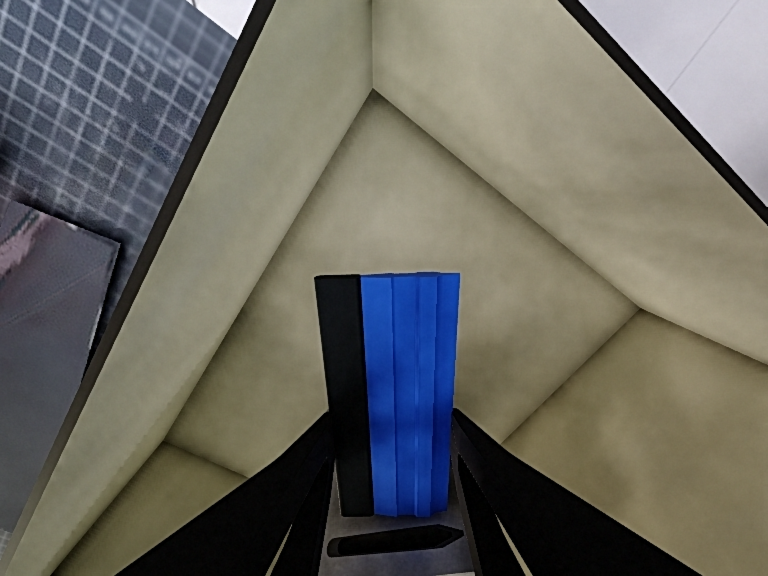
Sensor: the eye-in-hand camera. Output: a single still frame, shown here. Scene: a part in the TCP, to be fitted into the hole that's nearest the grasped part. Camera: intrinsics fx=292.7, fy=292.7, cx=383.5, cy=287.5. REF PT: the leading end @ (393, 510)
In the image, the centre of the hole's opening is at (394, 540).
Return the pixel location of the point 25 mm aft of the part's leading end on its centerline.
(392, 463)
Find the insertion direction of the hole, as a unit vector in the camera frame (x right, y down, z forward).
[0.17, 0.93, 0.32]
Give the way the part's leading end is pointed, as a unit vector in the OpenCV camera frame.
[0.03, 0.95, 0.32]
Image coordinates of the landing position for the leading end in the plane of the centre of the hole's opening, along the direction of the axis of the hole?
(394, 516)
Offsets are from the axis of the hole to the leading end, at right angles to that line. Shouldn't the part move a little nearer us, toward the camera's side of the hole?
Yes
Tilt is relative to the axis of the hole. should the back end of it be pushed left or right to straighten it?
left
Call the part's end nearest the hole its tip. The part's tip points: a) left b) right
a
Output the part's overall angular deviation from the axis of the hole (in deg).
8
